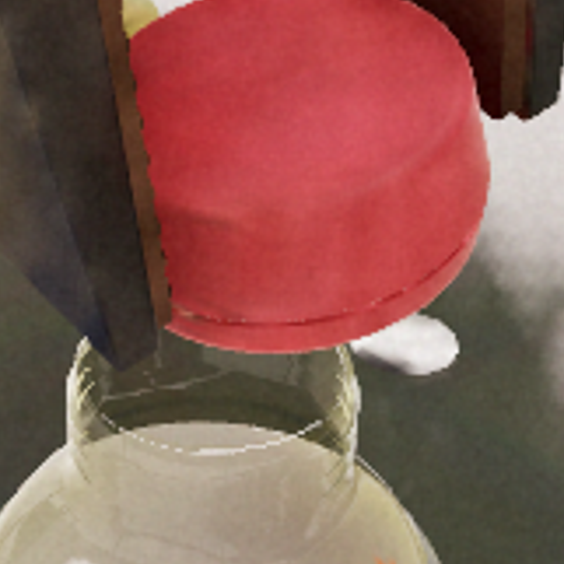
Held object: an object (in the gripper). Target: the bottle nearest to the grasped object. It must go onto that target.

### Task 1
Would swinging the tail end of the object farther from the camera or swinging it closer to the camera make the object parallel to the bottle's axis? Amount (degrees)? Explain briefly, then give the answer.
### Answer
If it were straight, the object would be seen about 58° from end-on
It's seen about 49° from end-on
Its tail end leans 58 - 49 = 9° closer to the camera, so its lower end points farther from the camera
Answer: 9 deg farther

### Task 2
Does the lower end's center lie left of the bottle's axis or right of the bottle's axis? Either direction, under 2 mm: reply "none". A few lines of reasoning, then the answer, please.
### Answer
Lower end at (293, 228), bottle at (214, 364)
Gap along the axis ≈ 18.1 mm
Pushed straight on, it lands at (284, 372)
Its miss has a component of 70.2 px right
Scale that way ≈ 9.39 px/mm
Offset = 70.2 / 9.39 = 7.5 mm
Answer: Right

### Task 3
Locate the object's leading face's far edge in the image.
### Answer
(292, 113)

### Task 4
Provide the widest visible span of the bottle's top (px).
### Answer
277

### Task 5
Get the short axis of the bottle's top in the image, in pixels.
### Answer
166

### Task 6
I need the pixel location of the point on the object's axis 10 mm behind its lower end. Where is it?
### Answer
(282, 150)

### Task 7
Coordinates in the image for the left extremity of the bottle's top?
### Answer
(74, 357)

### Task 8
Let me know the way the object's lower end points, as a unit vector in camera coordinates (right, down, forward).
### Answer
[0.12, 0.72, 0.68]
